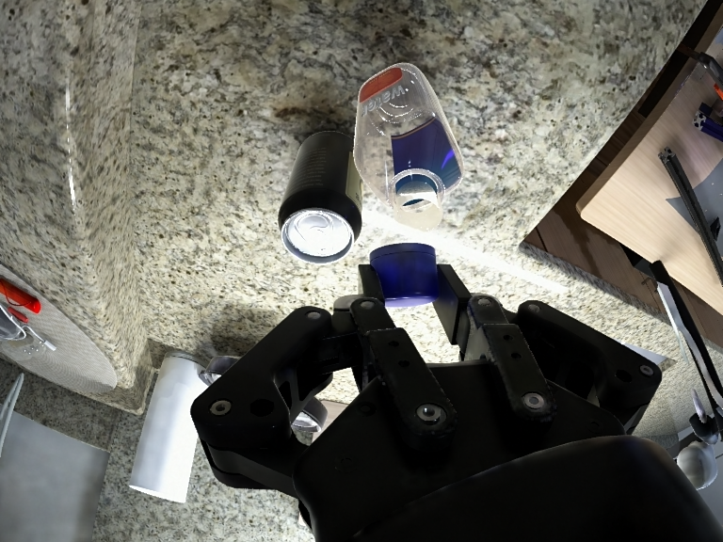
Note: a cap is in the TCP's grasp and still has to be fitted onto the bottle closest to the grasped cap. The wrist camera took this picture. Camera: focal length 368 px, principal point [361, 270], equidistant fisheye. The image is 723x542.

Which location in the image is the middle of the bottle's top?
[418, 215]
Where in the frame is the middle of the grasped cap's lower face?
[402, 252]
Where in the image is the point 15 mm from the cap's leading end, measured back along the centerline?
[404, 284]
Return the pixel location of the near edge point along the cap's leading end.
[399, 242]
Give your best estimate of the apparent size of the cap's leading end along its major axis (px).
66
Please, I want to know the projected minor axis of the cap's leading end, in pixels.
19
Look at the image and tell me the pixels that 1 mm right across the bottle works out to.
2.0
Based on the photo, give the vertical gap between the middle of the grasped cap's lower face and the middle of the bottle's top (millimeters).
26
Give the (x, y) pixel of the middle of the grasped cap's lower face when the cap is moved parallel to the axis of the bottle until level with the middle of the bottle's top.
[399, 217]
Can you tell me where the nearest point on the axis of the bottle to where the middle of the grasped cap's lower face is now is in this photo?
[423, 250]
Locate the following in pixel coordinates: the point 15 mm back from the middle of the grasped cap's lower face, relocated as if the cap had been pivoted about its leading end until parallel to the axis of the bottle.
[404, 277]
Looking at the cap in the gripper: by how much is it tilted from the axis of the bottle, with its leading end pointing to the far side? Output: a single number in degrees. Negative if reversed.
-29
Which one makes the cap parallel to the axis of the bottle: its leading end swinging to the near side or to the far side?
far side
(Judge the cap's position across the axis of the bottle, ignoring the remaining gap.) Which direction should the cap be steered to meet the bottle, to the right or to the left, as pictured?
It should be steered to the right.
